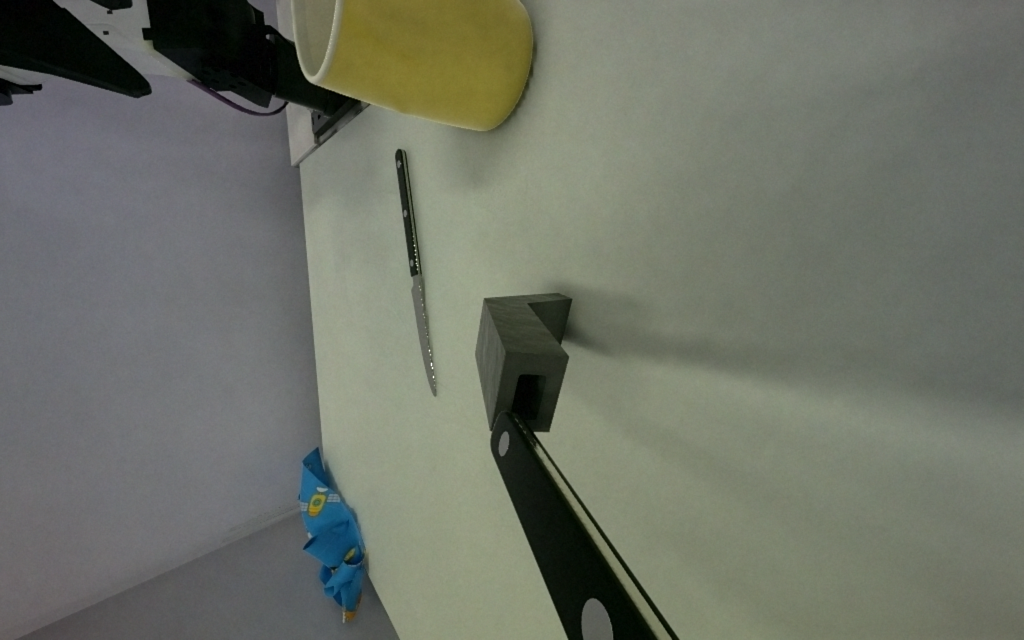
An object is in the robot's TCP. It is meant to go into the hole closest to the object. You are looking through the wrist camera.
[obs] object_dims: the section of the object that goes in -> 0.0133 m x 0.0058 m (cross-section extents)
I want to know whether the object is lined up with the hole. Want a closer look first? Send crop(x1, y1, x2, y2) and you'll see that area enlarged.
crop(380, 290, 690, 600)
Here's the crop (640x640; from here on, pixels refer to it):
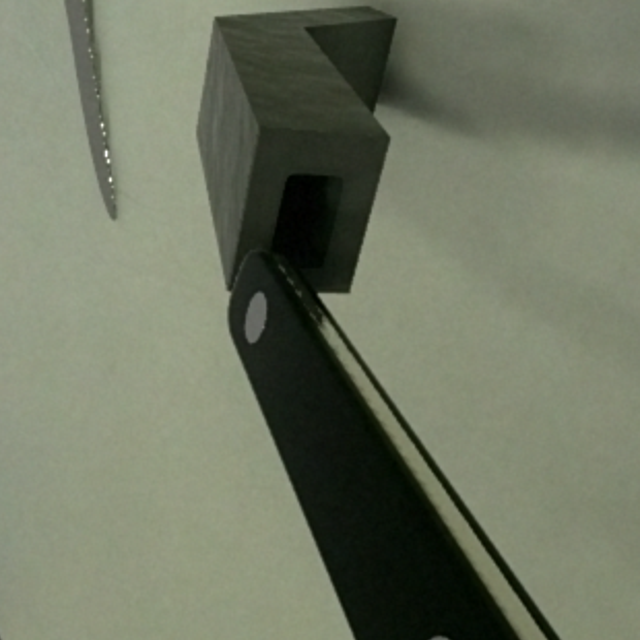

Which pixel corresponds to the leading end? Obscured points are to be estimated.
[251, 277]

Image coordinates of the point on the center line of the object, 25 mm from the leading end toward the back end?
[307, 380]

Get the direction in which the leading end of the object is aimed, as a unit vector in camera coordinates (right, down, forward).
[-0.29, -0.16, 0.94]

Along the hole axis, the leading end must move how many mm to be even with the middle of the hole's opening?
2.6 mm

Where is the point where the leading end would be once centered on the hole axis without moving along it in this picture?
[310, 232]

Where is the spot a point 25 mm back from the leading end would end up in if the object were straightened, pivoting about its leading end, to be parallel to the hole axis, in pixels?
[287, 419]

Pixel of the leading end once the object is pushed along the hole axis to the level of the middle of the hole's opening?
[248, 266]

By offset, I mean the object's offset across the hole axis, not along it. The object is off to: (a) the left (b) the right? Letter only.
a

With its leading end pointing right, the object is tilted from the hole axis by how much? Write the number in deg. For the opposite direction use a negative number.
-8

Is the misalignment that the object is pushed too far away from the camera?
Yes

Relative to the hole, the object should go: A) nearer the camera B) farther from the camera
A

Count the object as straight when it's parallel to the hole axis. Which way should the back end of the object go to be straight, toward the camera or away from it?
Away from the camera, by 9°.

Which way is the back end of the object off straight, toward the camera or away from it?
Toward the camera, by 9°.

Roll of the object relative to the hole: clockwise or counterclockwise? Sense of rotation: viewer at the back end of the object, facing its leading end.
clockwise

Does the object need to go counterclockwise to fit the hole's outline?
Yes

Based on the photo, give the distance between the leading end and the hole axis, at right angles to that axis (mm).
11.2
